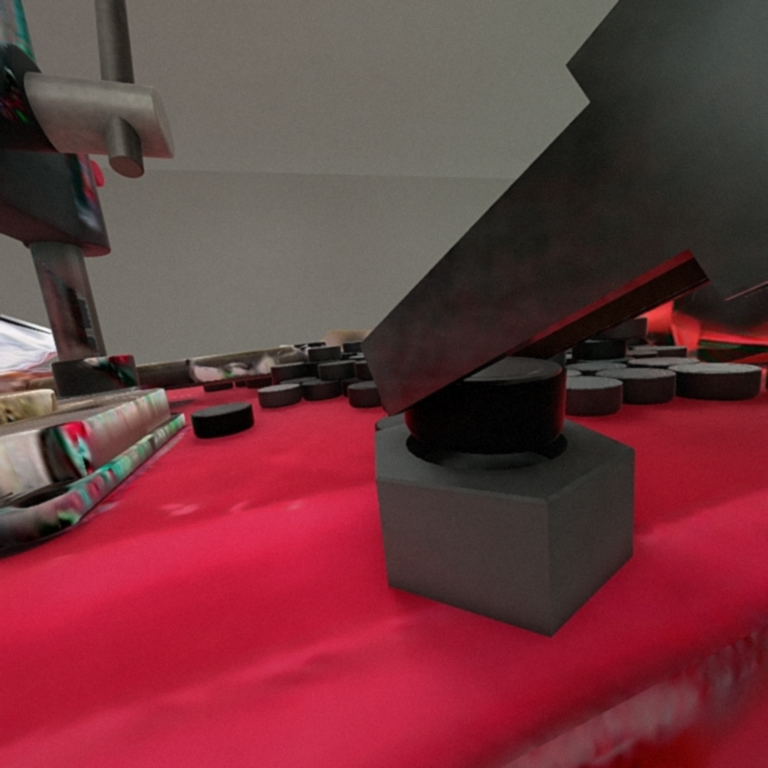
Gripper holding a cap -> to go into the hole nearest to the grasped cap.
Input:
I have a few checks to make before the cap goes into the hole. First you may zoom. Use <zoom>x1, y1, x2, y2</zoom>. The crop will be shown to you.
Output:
<zoom>330, 260, 630, 560</zoom>
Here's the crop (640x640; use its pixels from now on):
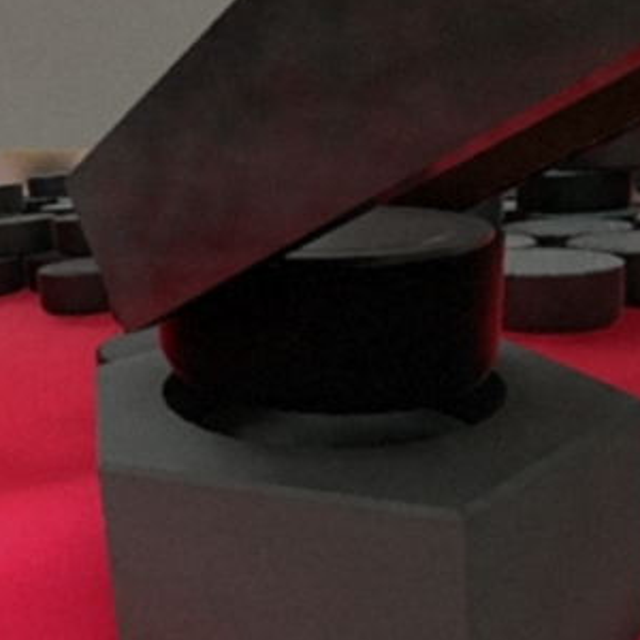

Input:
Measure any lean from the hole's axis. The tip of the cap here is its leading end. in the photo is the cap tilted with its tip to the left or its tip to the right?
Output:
left

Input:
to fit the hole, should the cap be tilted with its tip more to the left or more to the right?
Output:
right

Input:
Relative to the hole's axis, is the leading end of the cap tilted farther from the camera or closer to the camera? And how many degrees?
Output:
farther, 2.0°

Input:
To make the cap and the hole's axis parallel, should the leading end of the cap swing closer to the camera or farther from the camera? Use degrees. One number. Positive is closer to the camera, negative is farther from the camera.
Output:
2.0

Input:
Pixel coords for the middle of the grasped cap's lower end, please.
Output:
(317, 351)

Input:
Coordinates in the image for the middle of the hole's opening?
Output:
(321, 379)

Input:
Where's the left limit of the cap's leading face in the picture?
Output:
(164, 348)

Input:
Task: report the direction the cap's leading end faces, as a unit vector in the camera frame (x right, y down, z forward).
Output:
[0.06, 0.98, 0.20]

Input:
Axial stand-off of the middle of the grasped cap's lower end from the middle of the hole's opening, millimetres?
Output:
3 mm

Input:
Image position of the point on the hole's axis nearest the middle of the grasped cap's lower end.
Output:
(320, 351)

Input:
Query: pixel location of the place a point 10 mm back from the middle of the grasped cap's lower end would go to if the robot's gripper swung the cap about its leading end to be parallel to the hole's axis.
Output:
(312, 262)

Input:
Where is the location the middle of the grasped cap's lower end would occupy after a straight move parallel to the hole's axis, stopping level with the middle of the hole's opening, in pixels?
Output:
(319, 379)

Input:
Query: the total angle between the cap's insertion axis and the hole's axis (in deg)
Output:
3.6°
